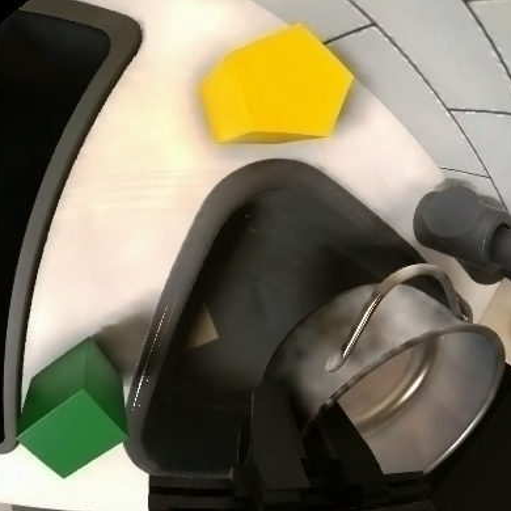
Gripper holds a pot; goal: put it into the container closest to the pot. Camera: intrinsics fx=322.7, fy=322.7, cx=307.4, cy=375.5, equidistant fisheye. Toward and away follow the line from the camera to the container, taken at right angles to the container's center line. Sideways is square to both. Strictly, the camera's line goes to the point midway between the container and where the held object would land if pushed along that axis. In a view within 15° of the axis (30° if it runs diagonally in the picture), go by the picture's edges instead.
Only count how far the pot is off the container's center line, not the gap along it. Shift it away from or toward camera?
Away
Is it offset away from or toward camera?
Toward
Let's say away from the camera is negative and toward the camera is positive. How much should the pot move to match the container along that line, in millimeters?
-19.3 mm
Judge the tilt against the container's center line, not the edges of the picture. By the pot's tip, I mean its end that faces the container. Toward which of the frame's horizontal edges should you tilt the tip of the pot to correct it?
Toward the bottom edge
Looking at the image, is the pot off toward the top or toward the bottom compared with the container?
It's off toward the top of the image.
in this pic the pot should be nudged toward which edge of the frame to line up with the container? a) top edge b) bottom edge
b
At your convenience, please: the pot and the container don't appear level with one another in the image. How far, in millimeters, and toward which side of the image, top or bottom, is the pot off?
Toward the top, 7.8 mm
